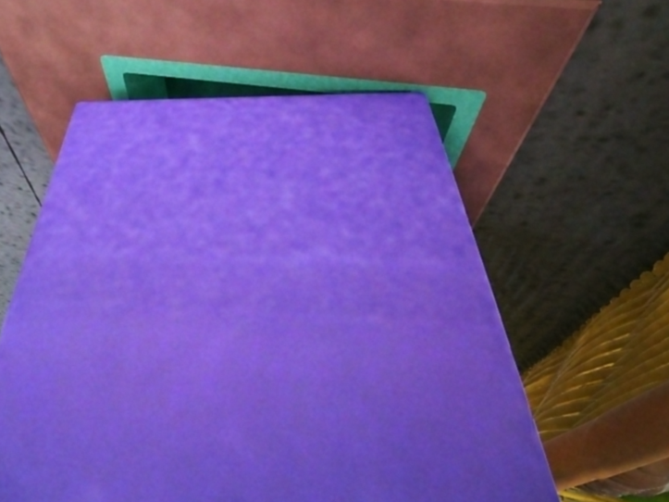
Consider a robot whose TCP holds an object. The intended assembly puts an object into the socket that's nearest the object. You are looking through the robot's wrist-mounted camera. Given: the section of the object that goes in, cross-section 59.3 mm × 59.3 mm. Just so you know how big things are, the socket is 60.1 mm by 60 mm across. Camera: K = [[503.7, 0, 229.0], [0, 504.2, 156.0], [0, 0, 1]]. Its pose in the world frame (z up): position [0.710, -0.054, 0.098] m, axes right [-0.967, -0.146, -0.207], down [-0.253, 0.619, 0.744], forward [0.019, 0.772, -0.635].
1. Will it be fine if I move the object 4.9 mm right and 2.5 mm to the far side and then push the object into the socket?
No. Swing the object's rear end 10.4 degrees left, pivoting on its leading end. Then make that move, and slide it straight in.
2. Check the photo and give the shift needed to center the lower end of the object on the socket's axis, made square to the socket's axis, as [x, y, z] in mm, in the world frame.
[-5.1, 2.1, 0.0]
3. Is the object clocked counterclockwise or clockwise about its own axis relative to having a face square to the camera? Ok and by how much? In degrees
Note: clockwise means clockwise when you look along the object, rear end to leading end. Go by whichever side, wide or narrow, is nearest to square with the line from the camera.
1.7 degrees counterclockwise
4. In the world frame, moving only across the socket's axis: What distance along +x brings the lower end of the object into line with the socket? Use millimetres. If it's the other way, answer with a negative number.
-5.1
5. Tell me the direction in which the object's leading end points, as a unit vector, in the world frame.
[0.18, 0.03, -0.98]
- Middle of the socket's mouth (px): [276, 190]
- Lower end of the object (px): [251, 197]
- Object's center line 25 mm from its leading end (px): [252, 310]
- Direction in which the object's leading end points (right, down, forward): [0.03, -0.76, 0.65]
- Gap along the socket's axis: 5.3 mm
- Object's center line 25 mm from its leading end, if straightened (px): [227, 307]
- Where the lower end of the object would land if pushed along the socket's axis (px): [256, 178]
